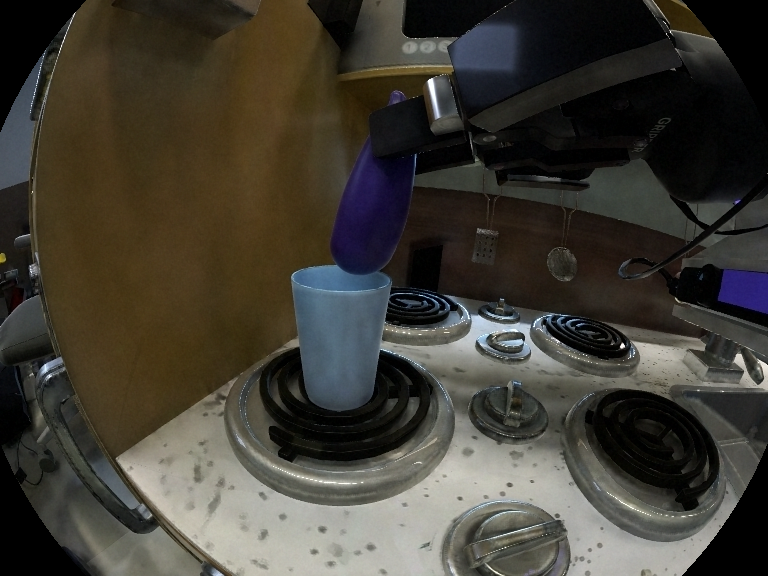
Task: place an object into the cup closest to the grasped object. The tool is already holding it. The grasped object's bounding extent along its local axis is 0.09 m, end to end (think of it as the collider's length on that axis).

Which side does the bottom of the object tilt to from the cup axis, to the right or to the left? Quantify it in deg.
left, 11.4°
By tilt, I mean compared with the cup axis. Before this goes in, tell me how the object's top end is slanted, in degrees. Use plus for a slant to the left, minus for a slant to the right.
-11.4°
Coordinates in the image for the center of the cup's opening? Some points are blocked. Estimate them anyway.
[341, 276]
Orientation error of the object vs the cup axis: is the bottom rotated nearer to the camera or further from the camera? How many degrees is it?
further, 3.7°
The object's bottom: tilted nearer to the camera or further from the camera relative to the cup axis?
further
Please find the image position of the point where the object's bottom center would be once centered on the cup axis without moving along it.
[341, 272]
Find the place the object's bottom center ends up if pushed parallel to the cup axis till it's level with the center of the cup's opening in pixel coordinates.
[353, 277]
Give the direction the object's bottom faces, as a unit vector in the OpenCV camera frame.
[-0.28, 0.91, 0.31]
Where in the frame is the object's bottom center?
[353, 273]
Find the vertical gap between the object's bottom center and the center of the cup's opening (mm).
2 mm
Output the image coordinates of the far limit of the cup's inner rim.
[343, 265]
